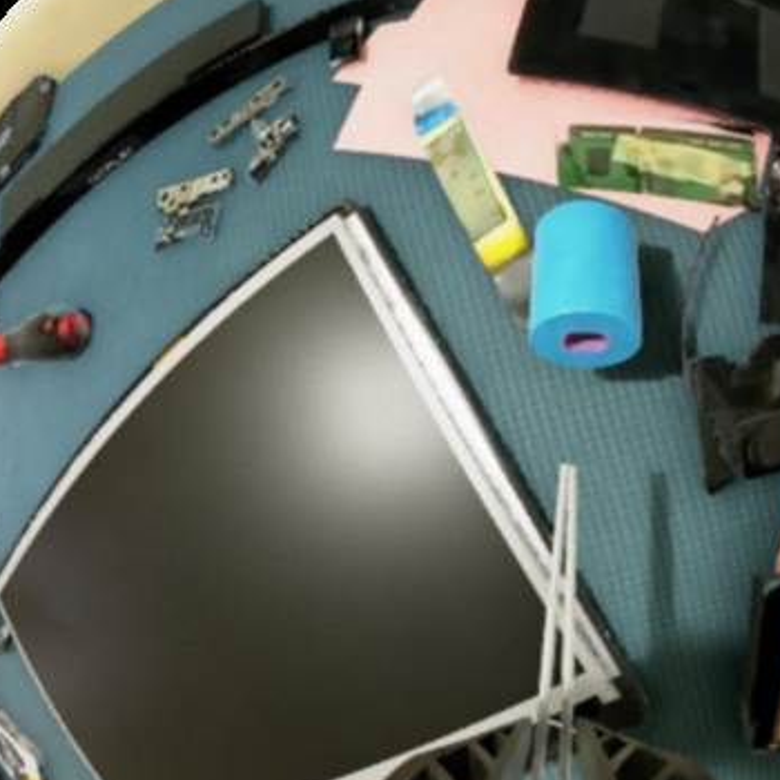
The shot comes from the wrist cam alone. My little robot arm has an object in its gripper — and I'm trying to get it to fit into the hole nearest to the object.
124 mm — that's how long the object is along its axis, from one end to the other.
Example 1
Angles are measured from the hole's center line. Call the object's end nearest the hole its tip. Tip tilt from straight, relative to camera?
7° toward the camera.
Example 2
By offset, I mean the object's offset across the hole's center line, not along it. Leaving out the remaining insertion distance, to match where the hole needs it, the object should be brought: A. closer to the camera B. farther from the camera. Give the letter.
B
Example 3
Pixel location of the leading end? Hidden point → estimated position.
[568, 465]
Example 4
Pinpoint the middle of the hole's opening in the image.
[585, 342]
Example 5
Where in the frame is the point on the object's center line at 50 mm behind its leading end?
[556, 689]
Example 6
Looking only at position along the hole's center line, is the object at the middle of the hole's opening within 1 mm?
No
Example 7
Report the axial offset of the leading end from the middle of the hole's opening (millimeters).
34 mm
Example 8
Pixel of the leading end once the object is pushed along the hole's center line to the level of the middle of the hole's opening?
[571, 334]
